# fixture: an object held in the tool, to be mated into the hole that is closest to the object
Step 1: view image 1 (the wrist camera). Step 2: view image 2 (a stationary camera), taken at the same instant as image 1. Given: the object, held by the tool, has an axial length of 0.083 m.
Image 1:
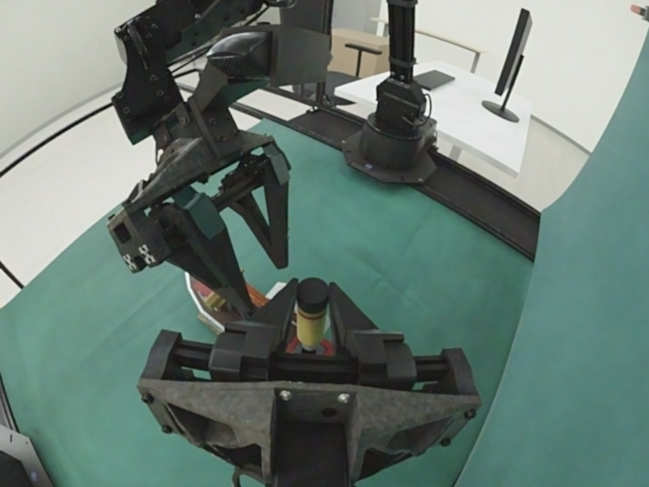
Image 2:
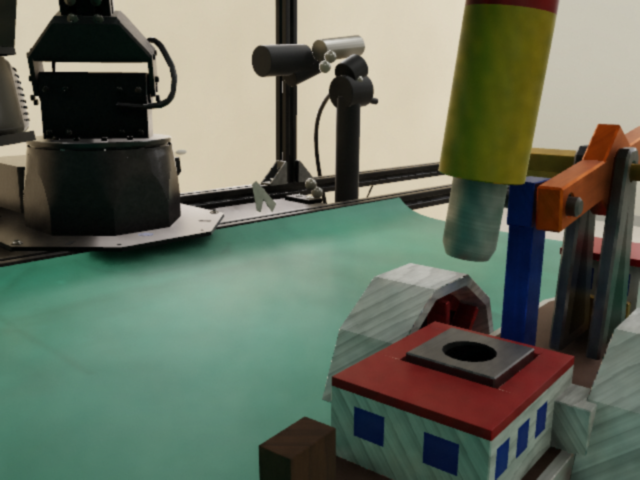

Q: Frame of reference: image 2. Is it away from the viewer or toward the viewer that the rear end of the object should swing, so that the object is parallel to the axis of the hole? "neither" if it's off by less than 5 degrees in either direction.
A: neither

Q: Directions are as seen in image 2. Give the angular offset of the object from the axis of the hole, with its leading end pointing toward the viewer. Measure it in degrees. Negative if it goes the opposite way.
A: 2

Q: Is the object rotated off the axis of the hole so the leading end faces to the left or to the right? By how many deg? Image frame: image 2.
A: Left, 6 degrees

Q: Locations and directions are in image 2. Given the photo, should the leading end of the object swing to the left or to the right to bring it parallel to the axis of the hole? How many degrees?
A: Right, 6 degrees

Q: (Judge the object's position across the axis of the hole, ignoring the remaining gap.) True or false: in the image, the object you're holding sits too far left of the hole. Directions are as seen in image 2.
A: True
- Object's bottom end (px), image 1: (310, 345)
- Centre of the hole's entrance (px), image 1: (308, 352)
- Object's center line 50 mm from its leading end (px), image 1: (311, 315)
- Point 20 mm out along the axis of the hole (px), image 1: (309, 345)
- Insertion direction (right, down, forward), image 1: [-0.08, 0.64, 0.76]
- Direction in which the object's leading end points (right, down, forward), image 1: [-0.06, 0.72, 0.69]
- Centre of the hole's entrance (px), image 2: (469, 351)
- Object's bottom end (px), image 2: (467, 255)
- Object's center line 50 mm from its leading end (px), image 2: (501, 61)
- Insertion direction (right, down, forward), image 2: [-0.01, 0.97, 0.23]
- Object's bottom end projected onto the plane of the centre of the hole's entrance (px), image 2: (461, 351)
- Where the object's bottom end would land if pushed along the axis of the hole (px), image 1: (309, 354)
